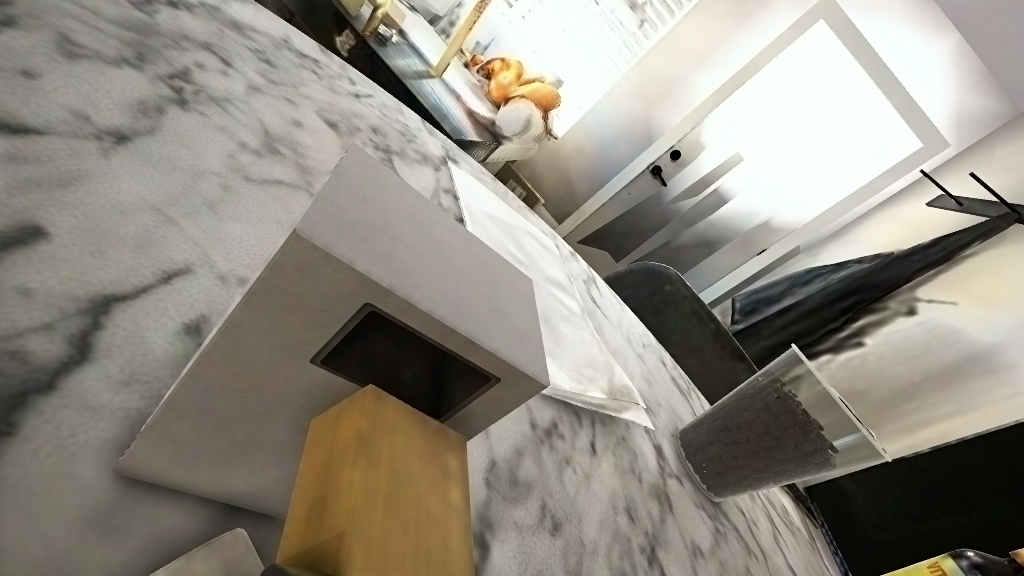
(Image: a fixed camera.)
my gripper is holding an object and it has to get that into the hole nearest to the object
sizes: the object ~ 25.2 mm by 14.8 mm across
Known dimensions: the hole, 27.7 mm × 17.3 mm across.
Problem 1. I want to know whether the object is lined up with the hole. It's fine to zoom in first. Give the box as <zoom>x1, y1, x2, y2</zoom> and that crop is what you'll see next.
<zoom>150, 176, 550, 576</zoom>
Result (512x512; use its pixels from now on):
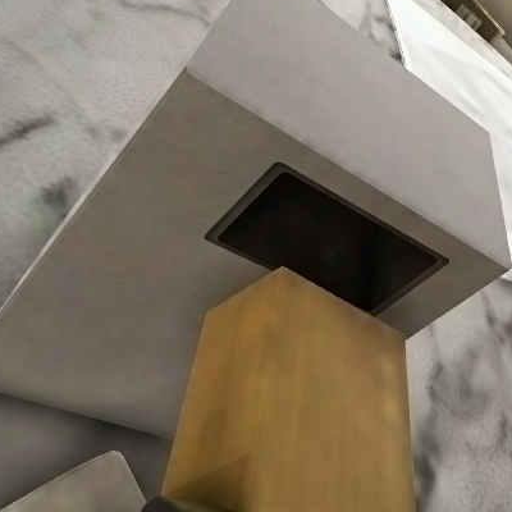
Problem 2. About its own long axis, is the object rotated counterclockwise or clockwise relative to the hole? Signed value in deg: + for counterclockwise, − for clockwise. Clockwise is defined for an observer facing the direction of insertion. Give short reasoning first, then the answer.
Across its leading end, its midline runs from [242, 287] to [370, 352]
Matched to the hole, that would run from [232, 295] to [380, 346]
So it's rolled about 10° clockwise
Answer: -10
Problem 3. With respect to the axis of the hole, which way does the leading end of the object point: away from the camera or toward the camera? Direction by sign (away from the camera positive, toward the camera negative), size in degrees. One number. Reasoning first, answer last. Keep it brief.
If it were straight, the object would be seen about 57° from end-on
It's seen about 58° from end-on
Its rear end leans 58 - 57 = 1° away from the camera, so its leading end points toward the camera
Answer: -1
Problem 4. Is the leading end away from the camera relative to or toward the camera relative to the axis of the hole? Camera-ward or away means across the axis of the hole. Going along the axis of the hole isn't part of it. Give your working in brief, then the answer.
Leading end at [312, 323], hole at [332, 250]
Gap along the axis ≈ 7.3 mm
Pushed straight in, it lands at [319, 282]
Its miss has a component of 33.3 px away from the camera
Scale that way ≈ 4.24 px/mm
Offset = 33.3 / 4.24 = 7.9 mm
Answer: Away
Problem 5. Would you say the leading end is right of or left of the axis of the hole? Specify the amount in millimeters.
Left, 1.0 mm
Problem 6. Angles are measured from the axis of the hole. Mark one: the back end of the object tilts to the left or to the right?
right
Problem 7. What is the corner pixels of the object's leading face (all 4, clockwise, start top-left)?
[204, 311], [282, 262], [406, 333], [336, 370]
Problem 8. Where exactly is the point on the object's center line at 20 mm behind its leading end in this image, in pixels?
[300, 475]
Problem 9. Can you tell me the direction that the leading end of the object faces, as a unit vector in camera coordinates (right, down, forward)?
[-0.14, -0.64, 0.75]
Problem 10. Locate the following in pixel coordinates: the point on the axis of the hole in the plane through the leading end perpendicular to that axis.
[325, 291]
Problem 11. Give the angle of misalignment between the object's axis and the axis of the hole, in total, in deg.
5°
